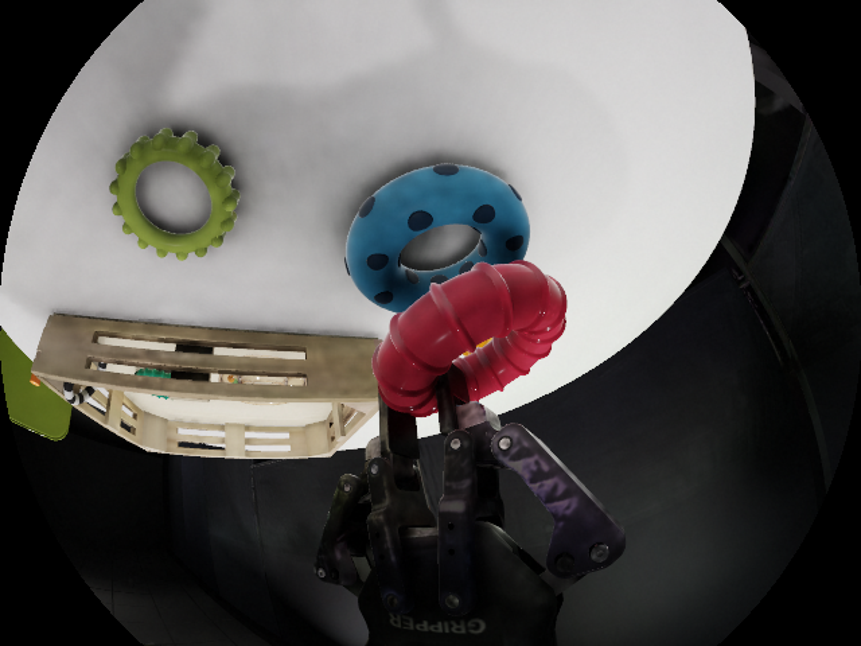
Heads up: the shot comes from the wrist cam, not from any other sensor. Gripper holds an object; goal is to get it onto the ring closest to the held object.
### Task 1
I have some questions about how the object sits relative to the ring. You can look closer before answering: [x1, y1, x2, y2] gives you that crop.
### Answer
[360, 180, 670, 490]
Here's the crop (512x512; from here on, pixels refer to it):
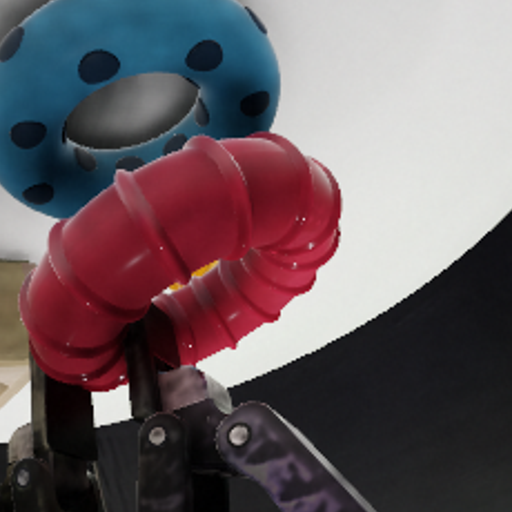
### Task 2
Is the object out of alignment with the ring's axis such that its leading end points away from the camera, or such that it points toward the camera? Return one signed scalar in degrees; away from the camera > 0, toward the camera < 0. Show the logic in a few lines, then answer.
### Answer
If it were straight, the object would be seen about 62° from end-on
It's seen about 61° from end-on
Its back end leans 62 - 61 = 1° toward the camera, so its leading end points away from the camera
Answer: 1
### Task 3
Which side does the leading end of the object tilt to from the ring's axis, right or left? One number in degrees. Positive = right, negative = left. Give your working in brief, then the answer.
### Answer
Leading end at [167, 239]
20 mm back along its center line: [198, 294]
If it were straight, that would be at [186, 300]
The difference has a component of 13.7 px right
At about 3.63 px/mm, that's 13.7 / 3.63 = 3.8 mm
Its back end leans asin(3.8 / 20) = 11° that way, so its leading end points left
Answer: -11
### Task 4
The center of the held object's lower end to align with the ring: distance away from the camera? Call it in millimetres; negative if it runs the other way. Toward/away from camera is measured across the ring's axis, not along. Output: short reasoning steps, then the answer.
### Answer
Leading end at [167, 239], ring at [145, 151]
Gap along the axis ≈ 22.6 mm
Pushed straight on, it lands at [147, 179]
Its miss has a component of 27.7 px away from the camera
Scale that way ≈ 1.96 px/mm
Offset = 27.7 / 1.96 = 14.1 mm
Answer: -14.1
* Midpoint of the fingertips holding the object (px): [98, 328]
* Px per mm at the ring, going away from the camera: 2.1
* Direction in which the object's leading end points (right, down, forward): [-0.39, -0.75, 0.54]
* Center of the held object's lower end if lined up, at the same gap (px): [166, 213]
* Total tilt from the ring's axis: 11°
